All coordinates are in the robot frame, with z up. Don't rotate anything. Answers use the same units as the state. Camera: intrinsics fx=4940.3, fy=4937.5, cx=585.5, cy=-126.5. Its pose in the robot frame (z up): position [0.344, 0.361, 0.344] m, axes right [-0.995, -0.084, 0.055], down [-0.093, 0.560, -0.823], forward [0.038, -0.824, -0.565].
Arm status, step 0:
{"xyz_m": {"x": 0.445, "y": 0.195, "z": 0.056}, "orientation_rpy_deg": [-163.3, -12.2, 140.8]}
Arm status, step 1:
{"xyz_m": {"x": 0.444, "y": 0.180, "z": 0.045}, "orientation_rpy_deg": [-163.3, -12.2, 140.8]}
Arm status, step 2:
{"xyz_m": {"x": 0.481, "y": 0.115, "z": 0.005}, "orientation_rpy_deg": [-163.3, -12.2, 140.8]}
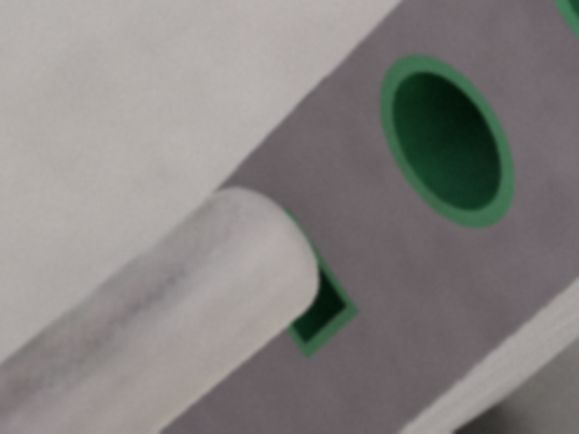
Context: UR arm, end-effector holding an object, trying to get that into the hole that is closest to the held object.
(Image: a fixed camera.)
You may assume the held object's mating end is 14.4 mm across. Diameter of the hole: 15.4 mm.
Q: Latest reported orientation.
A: [-163.3, -12.2, 140.8]

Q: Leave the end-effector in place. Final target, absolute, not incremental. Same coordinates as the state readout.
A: {"x": 0.481, "y": 0.115, "z": 0.005}

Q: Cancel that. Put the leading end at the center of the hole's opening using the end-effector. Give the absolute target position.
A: {"x": 0.467, "y": 0.093, "z": 0.002}

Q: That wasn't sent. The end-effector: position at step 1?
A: {"x": 0.444, "y": 0.180, "z": 0.045}
